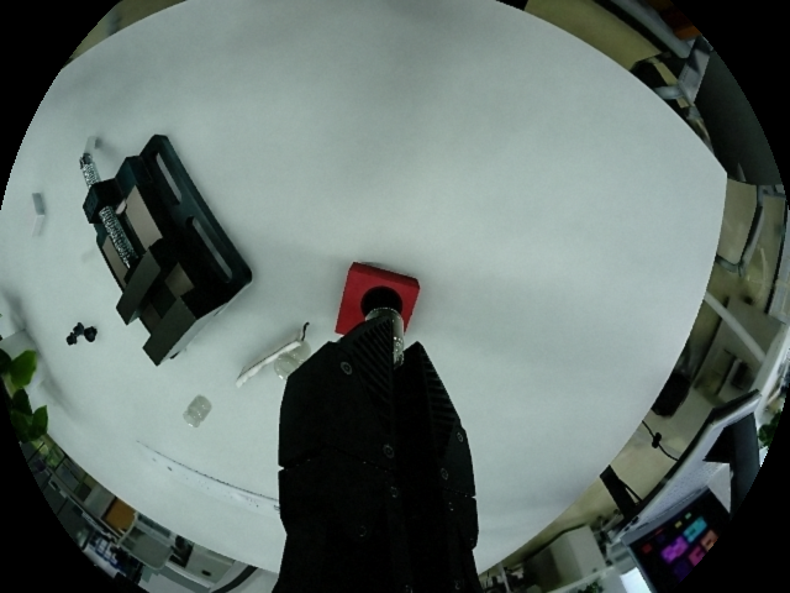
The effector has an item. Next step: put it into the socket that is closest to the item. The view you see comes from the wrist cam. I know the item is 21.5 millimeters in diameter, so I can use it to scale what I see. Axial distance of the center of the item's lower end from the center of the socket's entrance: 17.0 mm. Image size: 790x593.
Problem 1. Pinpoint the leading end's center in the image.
(384, 323)
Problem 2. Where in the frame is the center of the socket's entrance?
(381, 306)
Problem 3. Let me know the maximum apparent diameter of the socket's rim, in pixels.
37 px
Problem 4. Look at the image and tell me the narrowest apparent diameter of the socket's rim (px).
34 px
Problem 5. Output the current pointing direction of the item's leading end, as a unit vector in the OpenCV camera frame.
[-0.01, -0.55, 0.84]
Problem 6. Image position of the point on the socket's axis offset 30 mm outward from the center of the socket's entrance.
(379, 327)
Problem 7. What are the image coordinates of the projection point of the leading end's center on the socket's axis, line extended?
(380, 317)
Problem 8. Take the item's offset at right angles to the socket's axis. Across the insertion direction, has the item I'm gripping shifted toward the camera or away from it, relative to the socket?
It has shifted away from the camera.
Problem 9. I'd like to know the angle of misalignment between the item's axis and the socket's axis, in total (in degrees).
13.5°
